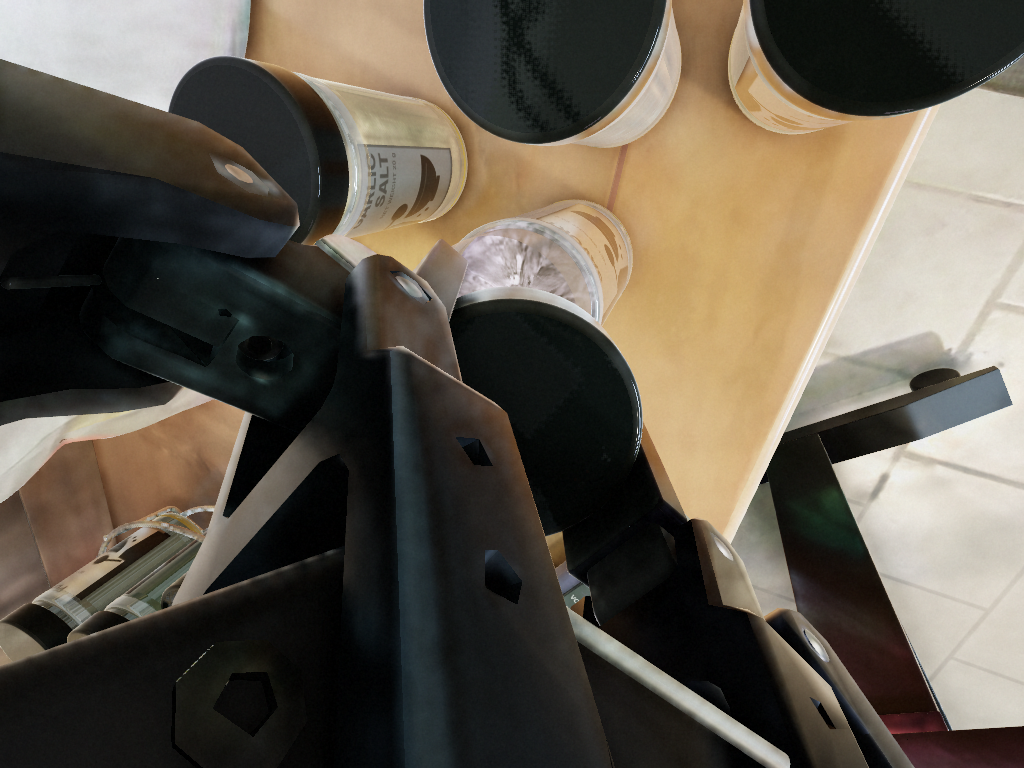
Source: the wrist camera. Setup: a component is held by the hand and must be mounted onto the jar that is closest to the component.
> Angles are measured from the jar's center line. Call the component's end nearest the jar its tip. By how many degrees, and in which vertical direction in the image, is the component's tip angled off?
3° down
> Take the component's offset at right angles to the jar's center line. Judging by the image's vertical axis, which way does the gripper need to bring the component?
Up
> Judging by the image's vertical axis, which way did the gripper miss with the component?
Down
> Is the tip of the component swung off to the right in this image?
No.
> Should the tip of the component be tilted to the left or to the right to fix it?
The tip should be tilted to the right.
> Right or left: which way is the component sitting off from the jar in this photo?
right
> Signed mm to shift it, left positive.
12 mm
